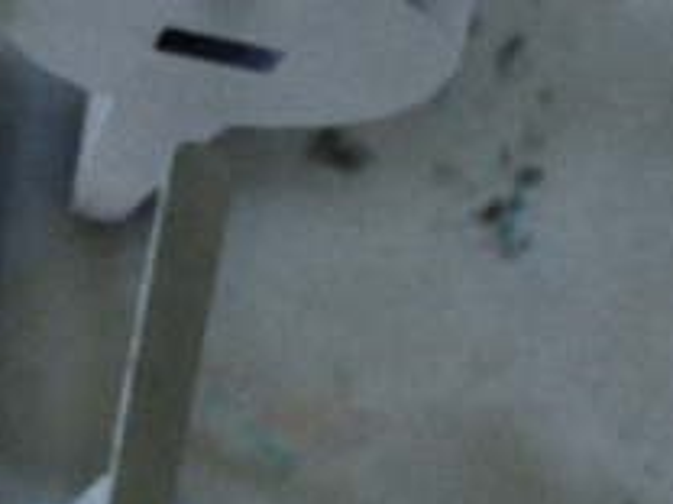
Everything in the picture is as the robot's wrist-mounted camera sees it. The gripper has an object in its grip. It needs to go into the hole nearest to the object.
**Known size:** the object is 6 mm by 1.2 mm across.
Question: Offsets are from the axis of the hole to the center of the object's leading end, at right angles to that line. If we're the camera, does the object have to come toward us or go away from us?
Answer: toward us
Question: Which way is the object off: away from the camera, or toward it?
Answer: away
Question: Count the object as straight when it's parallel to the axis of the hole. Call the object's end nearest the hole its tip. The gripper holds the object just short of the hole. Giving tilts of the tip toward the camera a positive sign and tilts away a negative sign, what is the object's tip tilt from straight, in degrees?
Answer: -10.4°
